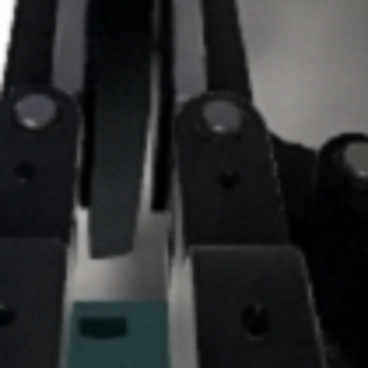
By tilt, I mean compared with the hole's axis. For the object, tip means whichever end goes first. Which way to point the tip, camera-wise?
Away from the camera.

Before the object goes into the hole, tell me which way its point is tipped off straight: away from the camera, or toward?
Toward

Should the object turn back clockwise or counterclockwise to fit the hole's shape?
clockwise

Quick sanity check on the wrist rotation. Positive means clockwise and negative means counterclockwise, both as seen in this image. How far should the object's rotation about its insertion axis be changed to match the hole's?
9°
